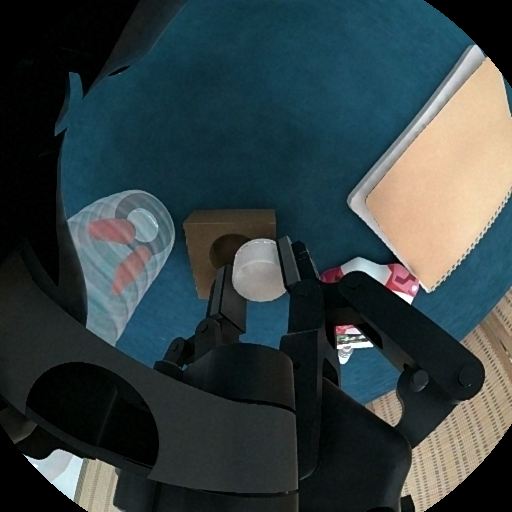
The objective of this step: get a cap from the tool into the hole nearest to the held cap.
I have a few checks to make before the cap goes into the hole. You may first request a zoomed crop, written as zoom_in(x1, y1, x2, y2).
zoom_in(170, 190, 330, 350)
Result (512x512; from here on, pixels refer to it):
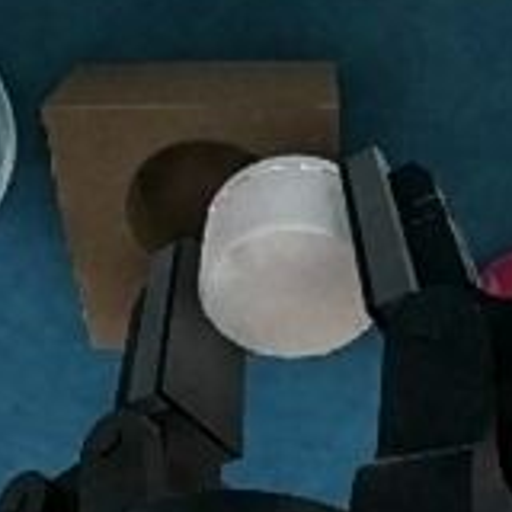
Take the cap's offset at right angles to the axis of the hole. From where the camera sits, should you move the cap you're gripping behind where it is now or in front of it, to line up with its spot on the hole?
Behind
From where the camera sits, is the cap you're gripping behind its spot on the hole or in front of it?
In front
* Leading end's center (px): (291, 225)
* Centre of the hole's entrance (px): (206, 213)
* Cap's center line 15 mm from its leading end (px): (293, 279)
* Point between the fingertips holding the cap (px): (289, 256)
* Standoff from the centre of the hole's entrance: 5.7 mm
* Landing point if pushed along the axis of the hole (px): (292, 210)
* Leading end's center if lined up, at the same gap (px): (202, 229)
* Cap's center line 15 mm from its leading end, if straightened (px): (289, 273)
